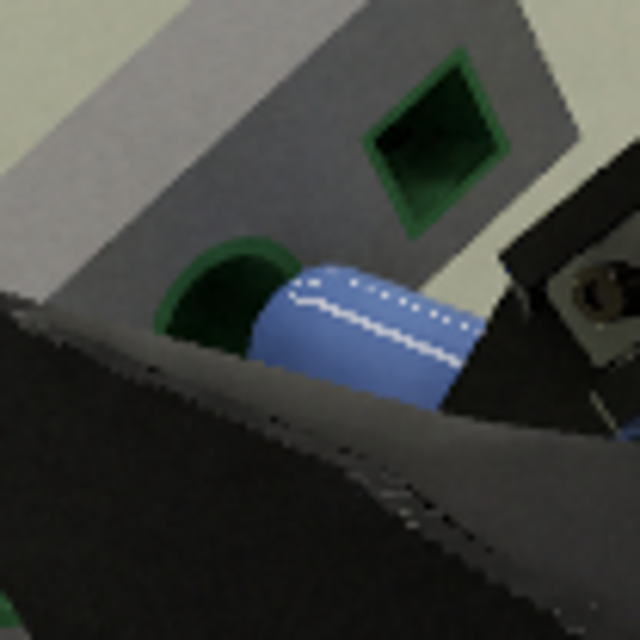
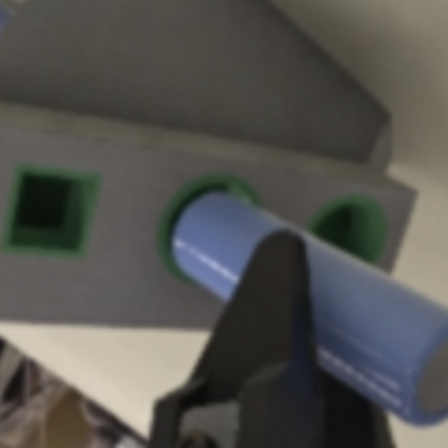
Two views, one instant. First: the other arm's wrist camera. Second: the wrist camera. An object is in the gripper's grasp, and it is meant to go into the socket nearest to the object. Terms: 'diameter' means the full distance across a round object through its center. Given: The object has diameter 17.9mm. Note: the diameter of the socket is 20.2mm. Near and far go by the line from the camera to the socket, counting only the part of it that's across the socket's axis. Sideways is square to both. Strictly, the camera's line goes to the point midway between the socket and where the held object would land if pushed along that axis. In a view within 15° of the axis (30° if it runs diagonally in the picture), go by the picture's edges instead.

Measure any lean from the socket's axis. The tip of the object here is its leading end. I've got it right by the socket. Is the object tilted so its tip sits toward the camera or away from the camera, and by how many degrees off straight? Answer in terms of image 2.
Tip toward the camera, 3°
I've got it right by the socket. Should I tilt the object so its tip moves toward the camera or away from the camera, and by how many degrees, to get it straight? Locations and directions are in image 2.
Tip away from the camera, 3°
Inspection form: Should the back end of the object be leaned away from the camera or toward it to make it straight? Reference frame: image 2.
The back end should be leaned 3° toward the camera.
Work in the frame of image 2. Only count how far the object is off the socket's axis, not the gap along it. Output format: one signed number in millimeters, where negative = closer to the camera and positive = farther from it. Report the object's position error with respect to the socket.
-4.4
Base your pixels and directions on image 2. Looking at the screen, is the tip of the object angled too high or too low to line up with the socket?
Too low
